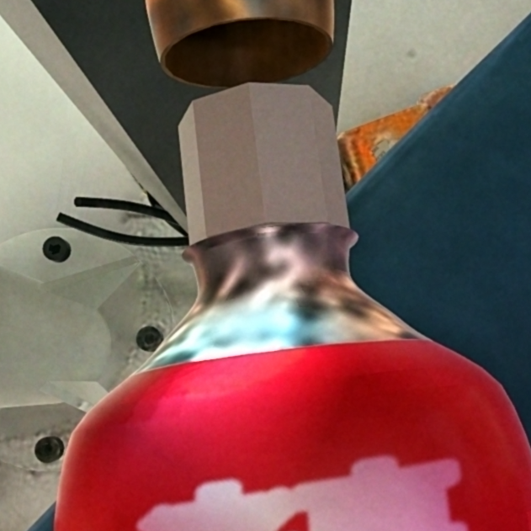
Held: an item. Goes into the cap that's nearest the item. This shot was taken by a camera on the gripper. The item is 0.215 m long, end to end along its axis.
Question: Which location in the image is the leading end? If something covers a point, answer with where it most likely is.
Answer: (255, 115)
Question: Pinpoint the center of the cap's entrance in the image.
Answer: (247, 56)
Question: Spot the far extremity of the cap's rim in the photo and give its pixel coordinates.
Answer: (250, 85)
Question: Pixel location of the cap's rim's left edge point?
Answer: (165, 65)
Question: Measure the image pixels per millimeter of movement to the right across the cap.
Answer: 6.3
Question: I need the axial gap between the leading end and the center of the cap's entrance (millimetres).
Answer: 8.9 mm
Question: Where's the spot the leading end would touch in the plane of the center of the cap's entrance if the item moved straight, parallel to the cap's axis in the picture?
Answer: (248, 63)
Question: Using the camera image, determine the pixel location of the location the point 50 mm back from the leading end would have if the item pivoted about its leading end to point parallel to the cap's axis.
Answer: (291, 429)
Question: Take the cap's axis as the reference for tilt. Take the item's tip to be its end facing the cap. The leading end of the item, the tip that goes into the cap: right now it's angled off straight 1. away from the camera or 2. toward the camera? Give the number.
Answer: 1
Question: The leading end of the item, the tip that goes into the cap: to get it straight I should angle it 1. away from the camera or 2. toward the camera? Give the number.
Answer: 2
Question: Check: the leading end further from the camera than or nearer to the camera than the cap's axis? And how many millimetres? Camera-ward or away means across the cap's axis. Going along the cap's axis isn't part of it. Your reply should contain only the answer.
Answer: Further, 3.2 mm
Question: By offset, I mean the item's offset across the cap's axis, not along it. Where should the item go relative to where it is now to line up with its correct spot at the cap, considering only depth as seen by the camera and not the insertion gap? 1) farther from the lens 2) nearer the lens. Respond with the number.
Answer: 2
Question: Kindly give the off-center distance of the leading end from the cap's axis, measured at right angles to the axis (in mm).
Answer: 3.2 mm
